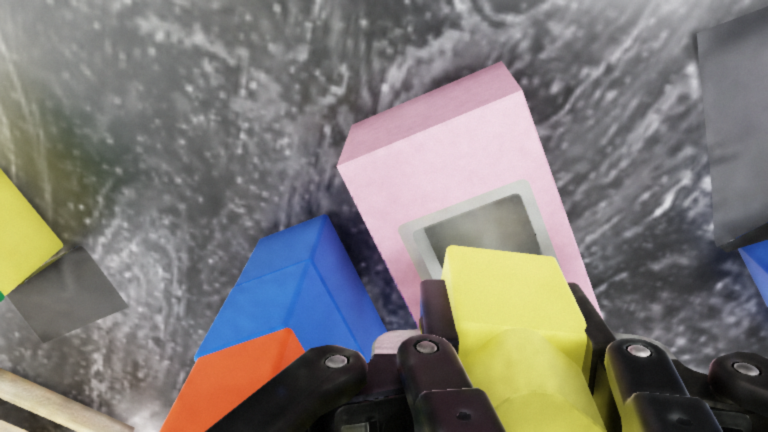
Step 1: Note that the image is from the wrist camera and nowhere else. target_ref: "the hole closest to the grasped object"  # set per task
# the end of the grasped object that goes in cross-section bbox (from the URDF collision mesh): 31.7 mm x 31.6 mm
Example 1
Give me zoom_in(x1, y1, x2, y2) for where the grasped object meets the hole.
zoom_in(360, 82, 710, 432)
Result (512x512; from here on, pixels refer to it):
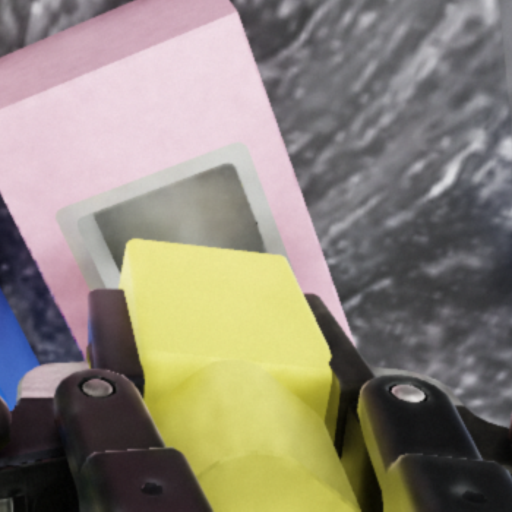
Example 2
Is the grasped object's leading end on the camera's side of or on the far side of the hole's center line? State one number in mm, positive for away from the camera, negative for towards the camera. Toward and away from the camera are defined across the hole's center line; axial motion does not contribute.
3.5
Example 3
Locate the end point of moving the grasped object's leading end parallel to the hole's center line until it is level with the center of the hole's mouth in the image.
(183, 272)
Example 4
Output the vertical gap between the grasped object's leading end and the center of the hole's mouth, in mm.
17.0
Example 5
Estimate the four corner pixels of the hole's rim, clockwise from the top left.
(74, 219), (233, 160), (285, 297), (134, 348)
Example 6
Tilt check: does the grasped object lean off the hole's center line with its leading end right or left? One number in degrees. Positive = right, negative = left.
-1.5
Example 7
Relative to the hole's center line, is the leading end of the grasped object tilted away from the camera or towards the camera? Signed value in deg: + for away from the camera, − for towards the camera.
-0.9
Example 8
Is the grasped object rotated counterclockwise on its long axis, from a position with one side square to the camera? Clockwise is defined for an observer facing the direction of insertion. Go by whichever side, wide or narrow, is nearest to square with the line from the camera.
No
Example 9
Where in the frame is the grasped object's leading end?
(192, 314)
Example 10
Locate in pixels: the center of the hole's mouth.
(181, 259)
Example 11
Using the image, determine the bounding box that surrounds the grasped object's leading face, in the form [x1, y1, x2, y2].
[103, 237, 288, 386]
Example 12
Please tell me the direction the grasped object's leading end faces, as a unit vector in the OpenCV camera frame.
[0.02, -0.43, 0.90]
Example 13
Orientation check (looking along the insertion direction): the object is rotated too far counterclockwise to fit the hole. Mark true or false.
False
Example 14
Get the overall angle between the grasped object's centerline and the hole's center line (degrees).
1.7
